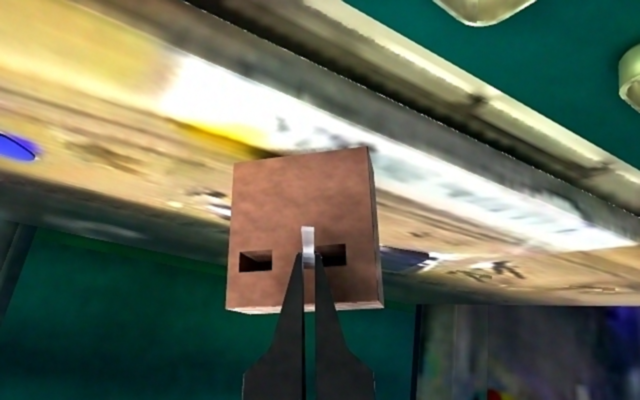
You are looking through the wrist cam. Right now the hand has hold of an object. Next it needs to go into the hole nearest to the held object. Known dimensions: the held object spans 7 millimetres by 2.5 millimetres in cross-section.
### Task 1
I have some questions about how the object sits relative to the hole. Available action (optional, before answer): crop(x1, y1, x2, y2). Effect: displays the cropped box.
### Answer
crop(220, 200, 350, 330)
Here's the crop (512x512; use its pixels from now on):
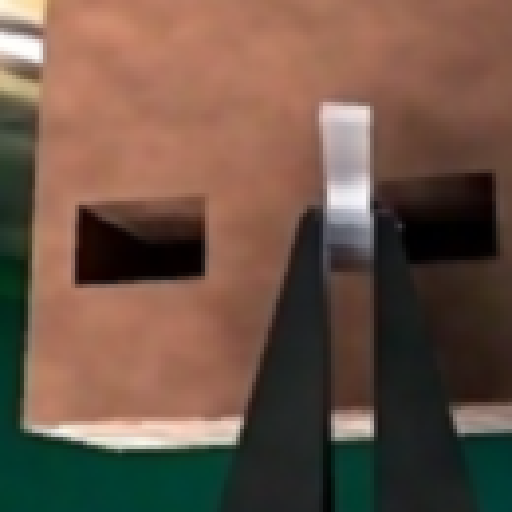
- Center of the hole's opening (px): (425, 219)
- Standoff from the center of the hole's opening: 0.004 m
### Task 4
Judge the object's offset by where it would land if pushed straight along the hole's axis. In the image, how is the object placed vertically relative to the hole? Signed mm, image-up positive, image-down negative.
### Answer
-4 mm
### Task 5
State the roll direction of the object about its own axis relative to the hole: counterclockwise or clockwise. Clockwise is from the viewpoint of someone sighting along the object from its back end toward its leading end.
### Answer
Clockwise
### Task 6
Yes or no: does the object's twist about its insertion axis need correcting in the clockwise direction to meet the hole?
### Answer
No
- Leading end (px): (351, 256)
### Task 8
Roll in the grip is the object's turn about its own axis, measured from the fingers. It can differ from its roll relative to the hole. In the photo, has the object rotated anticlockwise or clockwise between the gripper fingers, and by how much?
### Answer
It has rotated 5° clockwise between the fingers.
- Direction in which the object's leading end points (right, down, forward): [-0.01, 0.43, 0.90]
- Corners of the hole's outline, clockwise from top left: (355, 182), (494, 171), (498, 257), (356, 266)
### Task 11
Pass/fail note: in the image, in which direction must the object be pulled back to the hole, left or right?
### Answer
Right
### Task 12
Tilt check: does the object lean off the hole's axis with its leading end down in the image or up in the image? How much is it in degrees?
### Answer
Down, 5 deg
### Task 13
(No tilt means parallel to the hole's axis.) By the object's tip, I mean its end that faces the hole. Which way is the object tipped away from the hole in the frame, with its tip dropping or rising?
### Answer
dropping
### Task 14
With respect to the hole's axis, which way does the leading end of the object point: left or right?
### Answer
Left
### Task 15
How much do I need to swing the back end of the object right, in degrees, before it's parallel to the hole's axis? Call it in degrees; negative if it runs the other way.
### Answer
-13
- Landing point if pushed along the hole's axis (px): (365, 267)
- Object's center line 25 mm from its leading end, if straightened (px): (252, 180)
